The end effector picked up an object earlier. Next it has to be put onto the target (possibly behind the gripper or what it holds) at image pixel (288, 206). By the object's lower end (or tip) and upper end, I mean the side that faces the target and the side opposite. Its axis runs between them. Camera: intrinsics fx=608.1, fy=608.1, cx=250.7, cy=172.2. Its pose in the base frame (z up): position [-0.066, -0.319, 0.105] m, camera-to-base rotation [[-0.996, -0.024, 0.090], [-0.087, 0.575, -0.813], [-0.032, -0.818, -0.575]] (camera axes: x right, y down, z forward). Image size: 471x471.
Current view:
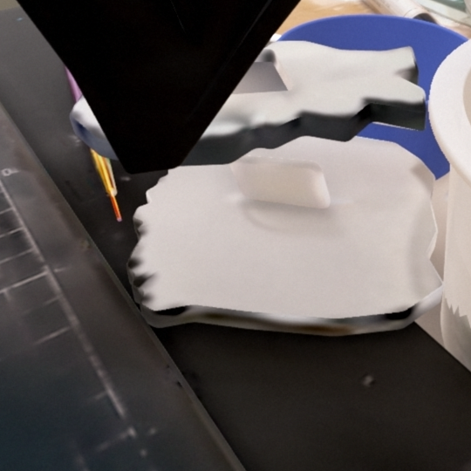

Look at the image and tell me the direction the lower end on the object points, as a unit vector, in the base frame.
[-0.08, -0.04, -1.00]
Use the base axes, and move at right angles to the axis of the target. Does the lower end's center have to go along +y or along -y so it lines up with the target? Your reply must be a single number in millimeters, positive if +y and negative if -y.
0.3
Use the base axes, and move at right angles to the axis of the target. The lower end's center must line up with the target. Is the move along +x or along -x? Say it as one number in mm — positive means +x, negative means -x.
-9.7
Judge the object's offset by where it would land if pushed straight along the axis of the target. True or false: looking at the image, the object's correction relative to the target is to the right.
True
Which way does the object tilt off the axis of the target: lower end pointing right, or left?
Right
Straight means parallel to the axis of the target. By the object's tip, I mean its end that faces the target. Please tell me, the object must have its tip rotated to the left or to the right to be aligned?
To the left.
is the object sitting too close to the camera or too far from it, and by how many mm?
too far from the camera, 1.0 mm
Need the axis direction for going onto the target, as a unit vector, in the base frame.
[0.00, 0.00, -1.00]
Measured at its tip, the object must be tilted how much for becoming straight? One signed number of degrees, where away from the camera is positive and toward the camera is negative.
-2°
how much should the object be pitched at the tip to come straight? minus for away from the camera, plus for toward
+2°
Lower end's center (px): [248, 105]
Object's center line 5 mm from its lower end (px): [246, 87]
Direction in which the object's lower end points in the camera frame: [0.12, 0.79, 0.60]
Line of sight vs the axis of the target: 52°
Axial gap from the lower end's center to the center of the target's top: 30.5 mm
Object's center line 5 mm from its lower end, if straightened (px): [247, 86]
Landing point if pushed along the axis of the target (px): [252, 204]
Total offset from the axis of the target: 9.7 mm
